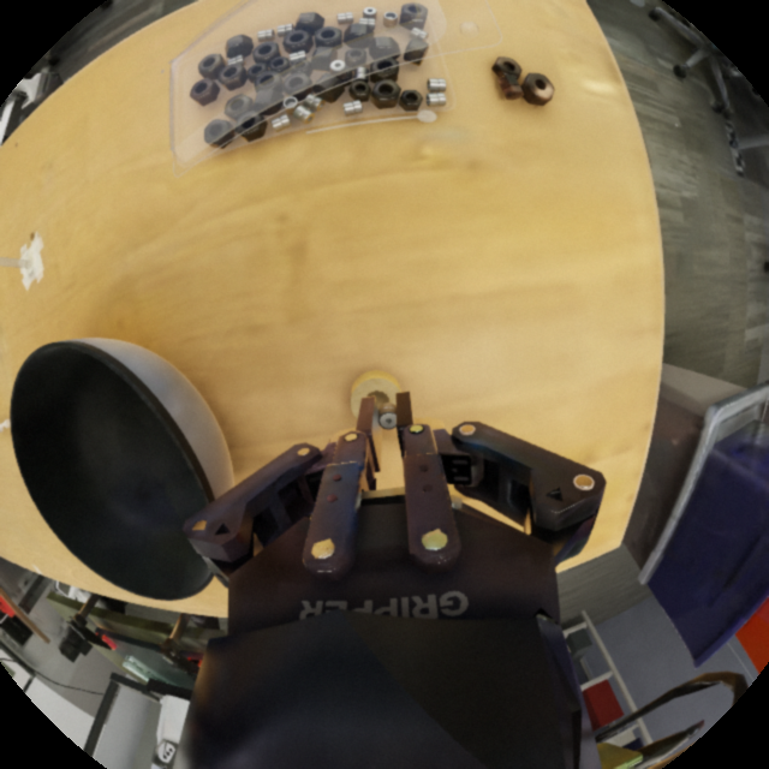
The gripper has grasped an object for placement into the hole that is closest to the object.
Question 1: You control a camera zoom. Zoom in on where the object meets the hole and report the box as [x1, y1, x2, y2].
[320, 330, 450, 460]
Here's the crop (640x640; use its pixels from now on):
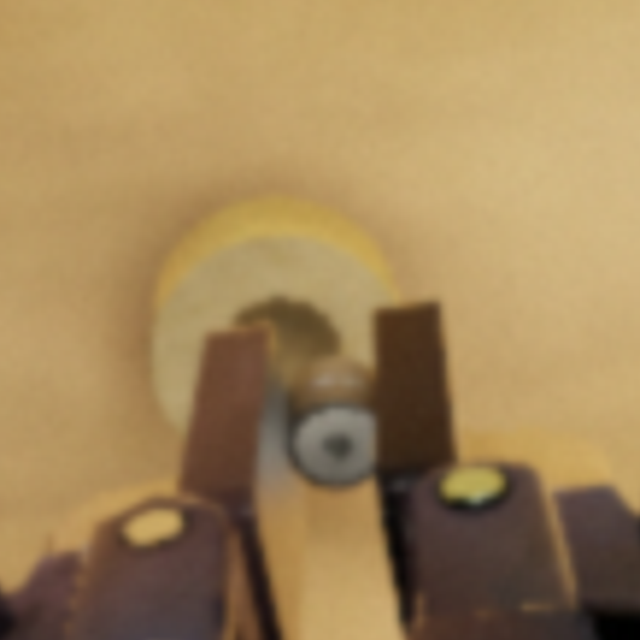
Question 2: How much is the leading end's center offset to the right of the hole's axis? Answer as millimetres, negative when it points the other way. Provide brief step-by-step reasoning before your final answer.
Leading end at (336, 399), hole at (279, 359)
Gap along the axis ≈ 22.8 mm
Pushed straight in, it lands at (324, 323)
Its miss has a component of 48.2 px right
Scale that way ≈ 8.37 px/mm
Offset = 48.2 / 8.37 = 5.8 mm
So: 5.8
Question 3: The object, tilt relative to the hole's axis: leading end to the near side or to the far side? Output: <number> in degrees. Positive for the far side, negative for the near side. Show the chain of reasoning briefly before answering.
Leading end at (336, 399)
10 mm back along its center line: (337, 445)
If it were straight, that would be at (342, 439)
The difference has a component of 5.8 px to the far side
At about 9.11 px/mm, that's 5.8 / 9.11 = 0.6 mm
Its back end leans asin(0.6 / 10) = 3° that way, so its leading end points to the near side
So: -3
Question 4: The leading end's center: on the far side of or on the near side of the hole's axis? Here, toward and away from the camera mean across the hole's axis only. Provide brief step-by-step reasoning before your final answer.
Leading end at (336, 399), hole at (279, 359)
Gap along the axis ≈ 22.8 mm
Pushed straight in, it lands at (324, 323)
Its miss has a component of 30.8 px to the near side
Scale that way ≈ 7.86 px/mm
Offset = 30.8 / 7.86 = 3.9 mm
So: Near side
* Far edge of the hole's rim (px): (287, 418)
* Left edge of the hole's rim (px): (216, 367)
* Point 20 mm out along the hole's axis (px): (285, 428)
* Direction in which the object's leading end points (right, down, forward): [0.00, -0.38, 0.92]
